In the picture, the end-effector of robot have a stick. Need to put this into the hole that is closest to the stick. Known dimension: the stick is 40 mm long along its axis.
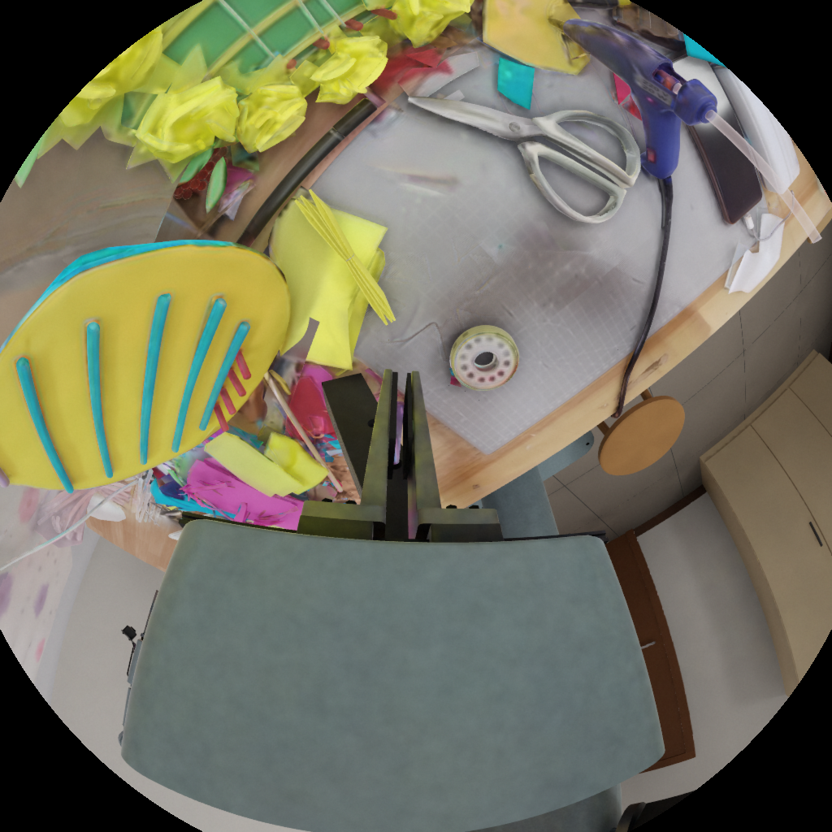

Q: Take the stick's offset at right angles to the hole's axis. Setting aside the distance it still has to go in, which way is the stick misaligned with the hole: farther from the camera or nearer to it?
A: Nearer
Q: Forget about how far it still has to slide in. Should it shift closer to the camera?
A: No
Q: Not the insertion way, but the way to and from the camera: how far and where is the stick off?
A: 2 mm too close to the camera
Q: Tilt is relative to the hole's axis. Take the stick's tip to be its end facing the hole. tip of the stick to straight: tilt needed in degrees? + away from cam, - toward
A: +14°
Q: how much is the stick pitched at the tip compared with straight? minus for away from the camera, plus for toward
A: +14°
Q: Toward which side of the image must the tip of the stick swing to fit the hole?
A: Right
